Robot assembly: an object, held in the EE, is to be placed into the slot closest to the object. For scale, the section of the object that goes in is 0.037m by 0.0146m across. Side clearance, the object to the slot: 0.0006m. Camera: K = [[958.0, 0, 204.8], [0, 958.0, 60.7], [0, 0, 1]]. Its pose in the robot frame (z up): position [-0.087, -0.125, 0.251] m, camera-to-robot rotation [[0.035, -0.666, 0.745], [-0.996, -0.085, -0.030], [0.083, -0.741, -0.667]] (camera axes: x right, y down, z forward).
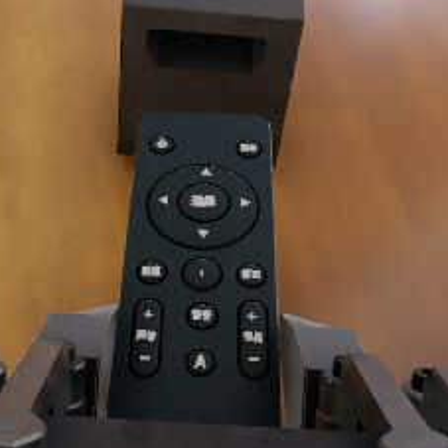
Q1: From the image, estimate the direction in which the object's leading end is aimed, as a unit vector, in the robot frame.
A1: [1.00, 0.00, -0.04]

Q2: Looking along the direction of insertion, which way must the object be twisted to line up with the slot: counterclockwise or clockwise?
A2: clockwise

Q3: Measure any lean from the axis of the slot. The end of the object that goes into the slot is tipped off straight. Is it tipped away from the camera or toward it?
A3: away

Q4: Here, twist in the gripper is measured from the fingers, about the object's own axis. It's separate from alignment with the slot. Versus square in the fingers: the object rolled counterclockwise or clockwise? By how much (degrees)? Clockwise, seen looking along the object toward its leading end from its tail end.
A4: Counterclockwise, 2°

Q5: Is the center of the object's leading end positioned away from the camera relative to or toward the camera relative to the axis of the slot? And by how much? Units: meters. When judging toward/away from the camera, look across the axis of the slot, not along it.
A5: Away, 0.0002 m

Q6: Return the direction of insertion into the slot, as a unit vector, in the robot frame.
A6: [1.00, 0.00, 0.00]

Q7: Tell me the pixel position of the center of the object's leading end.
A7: (204, 130)

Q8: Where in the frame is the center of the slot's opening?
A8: (206, 52)

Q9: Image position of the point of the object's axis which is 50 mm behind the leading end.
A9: (199, 269)

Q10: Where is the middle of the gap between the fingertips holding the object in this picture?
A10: (196, 321)

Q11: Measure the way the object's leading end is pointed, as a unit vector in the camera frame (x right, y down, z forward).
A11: [0.03, -0.64, 0.77]

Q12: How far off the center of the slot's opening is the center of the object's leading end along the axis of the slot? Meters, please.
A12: 0.0342 m

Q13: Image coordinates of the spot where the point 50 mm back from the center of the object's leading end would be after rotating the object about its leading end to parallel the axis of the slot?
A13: (197, 274)

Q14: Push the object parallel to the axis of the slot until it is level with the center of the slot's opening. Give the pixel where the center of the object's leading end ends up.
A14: (208, 52)
